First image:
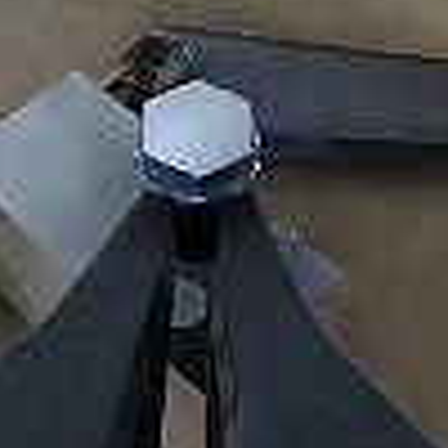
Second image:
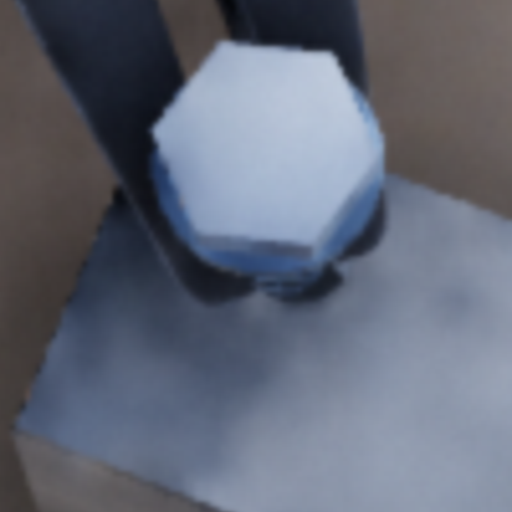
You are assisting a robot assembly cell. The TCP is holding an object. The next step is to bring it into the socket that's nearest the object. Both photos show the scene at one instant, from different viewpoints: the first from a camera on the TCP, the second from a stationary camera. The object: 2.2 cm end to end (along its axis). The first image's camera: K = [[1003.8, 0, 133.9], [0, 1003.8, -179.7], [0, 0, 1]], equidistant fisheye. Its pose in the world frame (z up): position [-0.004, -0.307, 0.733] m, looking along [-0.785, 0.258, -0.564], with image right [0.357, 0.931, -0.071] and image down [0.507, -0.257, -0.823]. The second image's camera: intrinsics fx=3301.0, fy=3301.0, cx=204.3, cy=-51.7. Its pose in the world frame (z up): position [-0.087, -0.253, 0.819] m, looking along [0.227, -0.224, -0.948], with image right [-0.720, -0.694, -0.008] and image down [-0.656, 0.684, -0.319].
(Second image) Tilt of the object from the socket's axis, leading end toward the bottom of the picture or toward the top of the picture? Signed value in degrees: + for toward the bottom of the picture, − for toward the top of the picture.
0
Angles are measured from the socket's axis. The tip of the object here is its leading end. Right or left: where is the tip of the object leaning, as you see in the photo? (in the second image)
right
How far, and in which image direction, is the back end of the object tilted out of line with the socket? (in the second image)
3° to the left
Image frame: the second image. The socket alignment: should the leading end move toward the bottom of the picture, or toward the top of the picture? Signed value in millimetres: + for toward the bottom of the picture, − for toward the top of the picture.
-2.5
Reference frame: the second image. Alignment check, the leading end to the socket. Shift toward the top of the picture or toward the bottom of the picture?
up
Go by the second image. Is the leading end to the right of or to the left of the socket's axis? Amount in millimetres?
left, 1.2 mm
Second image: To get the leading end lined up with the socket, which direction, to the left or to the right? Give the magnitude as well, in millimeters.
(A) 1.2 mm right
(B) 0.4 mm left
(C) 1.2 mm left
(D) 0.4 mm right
A
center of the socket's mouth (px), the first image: (179, 302)
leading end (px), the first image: (195, 241)
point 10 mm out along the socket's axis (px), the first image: (176, 261)
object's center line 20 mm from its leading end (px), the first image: (197, 136)
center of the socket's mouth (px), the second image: (297, 248)
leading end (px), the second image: (279, 246)
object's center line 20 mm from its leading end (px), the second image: (266, 150)
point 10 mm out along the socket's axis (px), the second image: (300, 208)
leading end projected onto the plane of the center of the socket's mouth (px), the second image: (277, 289)
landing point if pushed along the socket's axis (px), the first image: (197, 289)
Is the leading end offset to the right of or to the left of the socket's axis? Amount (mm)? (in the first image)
right, 2.2 mm
